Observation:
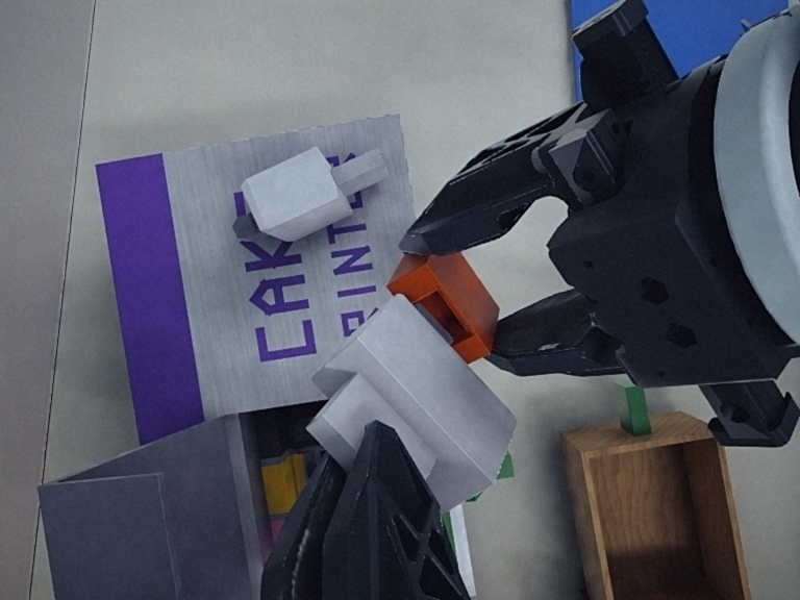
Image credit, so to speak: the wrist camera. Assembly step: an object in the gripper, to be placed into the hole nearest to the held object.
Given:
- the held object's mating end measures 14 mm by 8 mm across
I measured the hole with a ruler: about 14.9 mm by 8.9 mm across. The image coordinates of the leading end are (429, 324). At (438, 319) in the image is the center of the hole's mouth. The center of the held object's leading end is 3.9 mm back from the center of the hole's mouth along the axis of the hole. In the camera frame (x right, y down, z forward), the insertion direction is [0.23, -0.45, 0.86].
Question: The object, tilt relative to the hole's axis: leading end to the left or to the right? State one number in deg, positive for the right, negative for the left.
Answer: 8
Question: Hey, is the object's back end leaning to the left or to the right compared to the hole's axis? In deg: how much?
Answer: 8 degrees left
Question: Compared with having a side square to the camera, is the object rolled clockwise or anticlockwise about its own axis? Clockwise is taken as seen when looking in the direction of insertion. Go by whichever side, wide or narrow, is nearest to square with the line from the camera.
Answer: Clockwise
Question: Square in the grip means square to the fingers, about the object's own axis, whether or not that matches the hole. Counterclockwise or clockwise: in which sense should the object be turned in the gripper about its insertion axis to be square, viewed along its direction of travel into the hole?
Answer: Clockwise
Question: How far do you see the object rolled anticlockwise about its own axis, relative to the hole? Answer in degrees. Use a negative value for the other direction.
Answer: 11
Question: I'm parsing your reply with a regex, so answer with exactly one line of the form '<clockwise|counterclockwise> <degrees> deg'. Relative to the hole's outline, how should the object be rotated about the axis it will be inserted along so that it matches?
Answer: clockwise 11 deg
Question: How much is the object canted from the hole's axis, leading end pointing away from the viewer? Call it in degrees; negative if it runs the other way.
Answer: 1
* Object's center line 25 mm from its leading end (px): (397, 367)
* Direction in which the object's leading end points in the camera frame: [0.35, -0.38, 0.85]
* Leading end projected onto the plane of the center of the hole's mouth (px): (432, 317)
